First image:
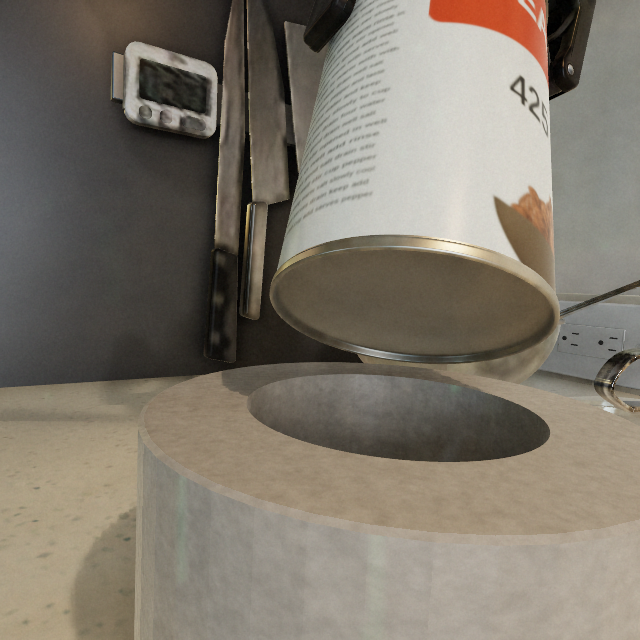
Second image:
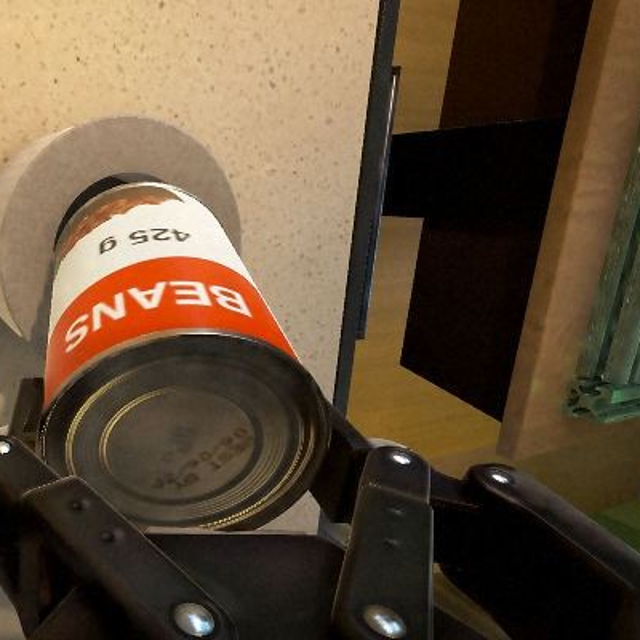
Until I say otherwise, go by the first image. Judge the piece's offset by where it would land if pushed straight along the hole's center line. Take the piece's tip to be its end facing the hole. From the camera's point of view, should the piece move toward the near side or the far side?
Toward the near side.

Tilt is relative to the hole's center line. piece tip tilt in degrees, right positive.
-2

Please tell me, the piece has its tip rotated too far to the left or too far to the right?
Too far to the left.

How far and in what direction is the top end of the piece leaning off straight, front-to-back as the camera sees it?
27° away from the camera

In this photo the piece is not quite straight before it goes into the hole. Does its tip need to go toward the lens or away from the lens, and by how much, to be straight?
Away from the lens, 27°

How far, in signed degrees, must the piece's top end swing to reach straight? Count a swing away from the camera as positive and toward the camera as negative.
-27°

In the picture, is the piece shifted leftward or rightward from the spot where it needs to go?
It's shifted rightward.

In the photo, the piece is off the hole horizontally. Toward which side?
The right side
